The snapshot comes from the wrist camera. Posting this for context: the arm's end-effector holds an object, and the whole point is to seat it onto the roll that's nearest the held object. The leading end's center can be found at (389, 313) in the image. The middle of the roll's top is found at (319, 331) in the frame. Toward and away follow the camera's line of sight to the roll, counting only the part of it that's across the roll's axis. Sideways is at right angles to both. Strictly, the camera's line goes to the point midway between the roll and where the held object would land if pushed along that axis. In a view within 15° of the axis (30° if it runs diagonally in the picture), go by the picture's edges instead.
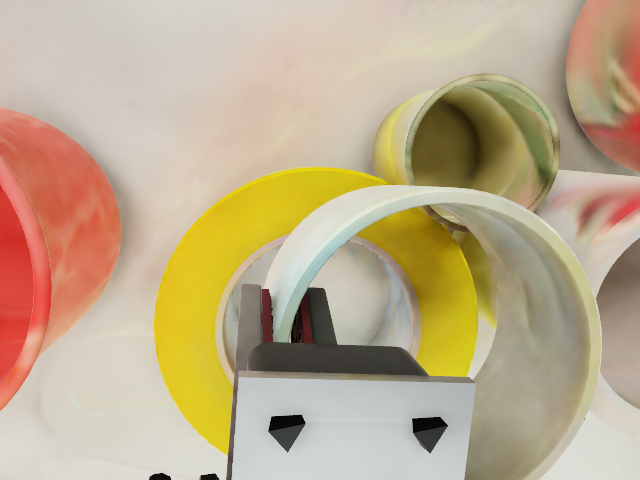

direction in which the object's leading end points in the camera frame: [-0.15, -0.11, 0.98]
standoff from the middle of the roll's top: 32.9 mm
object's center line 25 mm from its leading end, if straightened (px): (404, 336)
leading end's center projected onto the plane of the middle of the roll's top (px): (373, 290)
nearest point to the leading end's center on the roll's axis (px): (326, 361)
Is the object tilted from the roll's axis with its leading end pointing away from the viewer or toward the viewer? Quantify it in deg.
1 deg away
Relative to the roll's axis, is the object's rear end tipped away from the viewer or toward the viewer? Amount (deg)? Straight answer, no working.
1 deg toward
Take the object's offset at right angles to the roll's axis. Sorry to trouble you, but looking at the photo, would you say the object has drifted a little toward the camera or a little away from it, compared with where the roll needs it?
toward
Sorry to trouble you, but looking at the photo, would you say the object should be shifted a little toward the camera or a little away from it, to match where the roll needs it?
away
